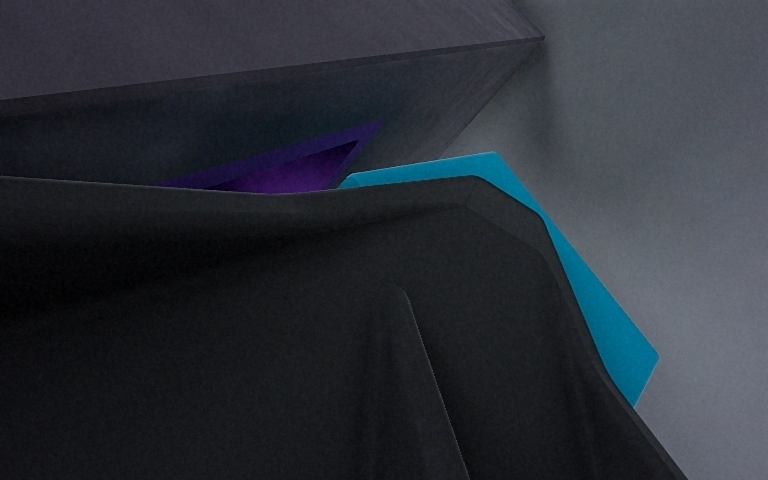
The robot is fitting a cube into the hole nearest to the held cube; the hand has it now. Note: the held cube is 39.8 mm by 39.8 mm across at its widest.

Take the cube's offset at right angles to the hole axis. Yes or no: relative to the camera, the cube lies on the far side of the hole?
No
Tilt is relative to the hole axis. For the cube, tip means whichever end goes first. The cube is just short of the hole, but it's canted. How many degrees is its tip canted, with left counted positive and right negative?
-6.6°
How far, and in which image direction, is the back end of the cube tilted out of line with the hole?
6.6° to the left
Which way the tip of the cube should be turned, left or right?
It should be turned to the left.
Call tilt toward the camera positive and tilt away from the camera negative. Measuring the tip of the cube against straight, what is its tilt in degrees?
-3.2°
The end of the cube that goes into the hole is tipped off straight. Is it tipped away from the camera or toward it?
away
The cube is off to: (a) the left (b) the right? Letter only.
b
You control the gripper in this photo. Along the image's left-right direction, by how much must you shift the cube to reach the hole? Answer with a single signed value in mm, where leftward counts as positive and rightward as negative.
+17 mm
